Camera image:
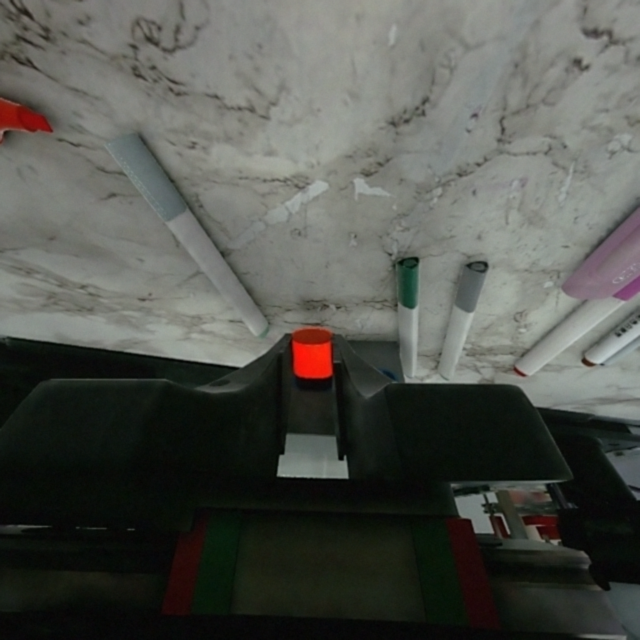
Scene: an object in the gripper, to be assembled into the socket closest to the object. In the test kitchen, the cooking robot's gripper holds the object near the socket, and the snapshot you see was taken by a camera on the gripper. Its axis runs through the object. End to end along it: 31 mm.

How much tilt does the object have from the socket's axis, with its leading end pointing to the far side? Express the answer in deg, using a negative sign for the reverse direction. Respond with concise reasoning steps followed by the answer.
Leading end at (314, 367)
30 mm back along its center line: (312, 336)
If it were straight, that would be at (311, 341)
The difference has a component of 4.8 px to the far side
At about 1.33 px/mm, that's 4.8 / 1.33 = 3.6 mm
Its tail end leans asin(3.6 / 30) = 7° that way, so its leading end points to the near side
=> -7

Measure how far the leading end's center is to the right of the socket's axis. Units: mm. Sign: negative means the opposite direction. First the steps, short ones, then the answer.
Leading end at (314, 367), socket at (314, 378)
Gap along the axis ≈ 8.7 mm
Pushed straight in, it lands at (314, 374)
Its miss has a component of 0.4 px right
Scale that way ≈ 1.42 px/mm
Offset = 0.4 / 1.42 = 0.3 mm
=> 0.3

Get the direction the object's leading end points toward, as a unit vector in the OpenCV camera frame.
[0.03, 0.76, 0.65]

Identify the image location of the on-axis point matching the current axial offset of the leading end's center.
(314, 372)

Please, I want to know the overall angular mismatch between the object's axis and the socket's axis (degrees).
7 deg
